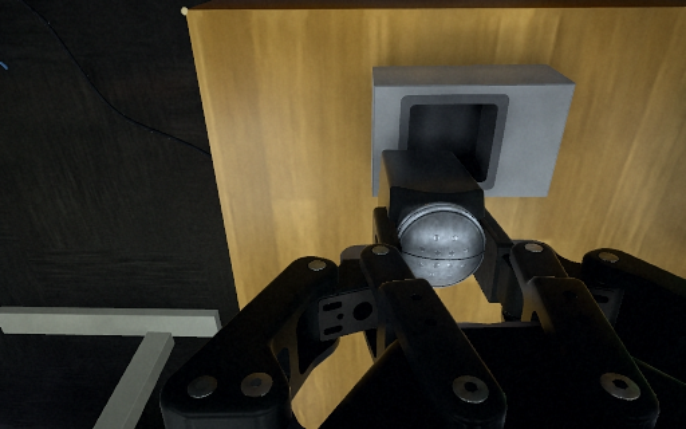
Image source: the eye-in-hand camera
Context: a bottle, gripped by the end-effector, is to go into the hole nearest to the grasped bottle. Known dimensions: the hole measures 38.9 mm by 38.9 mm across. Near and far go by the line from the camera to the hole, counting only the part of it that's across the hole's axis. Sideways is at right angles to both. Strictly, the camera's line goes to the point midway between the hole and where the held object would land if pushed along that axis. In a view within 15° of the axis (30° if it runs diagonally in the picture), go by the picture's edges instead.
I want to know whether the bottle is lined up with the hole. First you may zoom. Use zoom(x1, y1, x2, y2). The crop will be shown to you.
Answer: zoom(170, 0, 530, 360)
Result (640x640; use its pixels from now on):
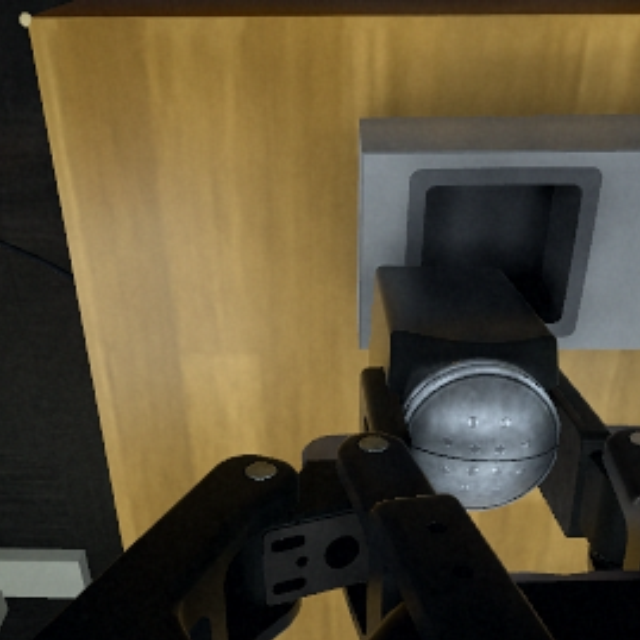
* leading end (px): [433, 326]
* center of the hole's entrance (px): [496, 257]
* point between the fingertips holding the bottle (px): [453, 402]
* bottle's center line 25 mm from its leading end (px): [447, 362]
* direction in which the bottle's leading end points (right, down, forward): [0.01, -0.41, 0.91]
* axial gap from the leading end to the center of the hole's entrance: 6.1 mm
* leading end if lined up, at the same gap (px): [500, 267]
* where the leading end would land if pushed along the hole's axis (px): [430, 315]
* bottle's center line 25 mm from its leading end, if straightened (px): [443, 374]

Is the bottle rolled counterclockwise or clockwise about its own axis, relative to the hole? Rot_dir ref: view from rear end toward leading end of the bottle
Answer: clockwise

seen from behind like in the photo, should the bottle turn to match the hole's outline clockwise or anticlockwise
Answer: anticlockwise

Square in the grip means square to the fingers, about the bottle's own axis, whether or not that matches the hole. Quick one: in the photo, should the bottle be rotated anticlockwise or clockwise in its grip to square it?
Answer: It should be rotated anticlockwise in its grip.

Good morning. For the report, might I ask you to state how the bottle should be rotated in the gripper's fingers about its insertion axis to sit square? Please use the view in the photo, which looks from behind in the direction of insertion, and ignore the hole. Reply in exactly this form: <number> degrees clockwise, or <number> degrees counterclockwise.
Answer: 2 degrees counterclockwise

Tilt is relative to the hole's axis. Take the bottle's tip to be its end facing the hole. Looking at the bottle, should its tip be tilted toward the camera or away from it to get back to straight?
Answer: toward

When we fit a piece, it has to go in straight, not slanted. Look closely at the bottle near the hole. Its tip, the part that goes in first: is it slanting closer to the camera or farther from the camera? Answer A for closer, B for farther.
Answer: B

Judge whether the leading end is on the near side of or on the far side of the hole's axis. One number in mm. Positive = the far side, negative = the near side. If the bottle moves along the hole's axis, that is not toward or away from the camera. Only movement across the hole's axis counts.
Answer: 10.4

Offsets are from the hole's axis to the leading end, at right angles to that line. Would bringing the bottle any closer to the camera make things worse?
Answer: No

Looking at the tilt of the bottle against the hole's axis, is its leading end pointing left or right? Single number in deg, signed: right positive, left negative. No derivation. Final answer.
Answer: -4

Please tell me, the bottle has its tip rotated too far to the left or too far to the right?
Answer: Too far to the left.

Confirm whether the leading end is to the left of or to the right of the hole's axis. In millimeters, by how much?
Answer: 20.8 mm left

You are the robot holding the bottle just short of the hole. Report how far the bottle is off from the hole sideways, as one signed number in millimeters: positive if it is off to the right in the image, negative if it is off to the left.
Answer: -20.8 mm
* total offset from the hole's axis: 23.3 mm
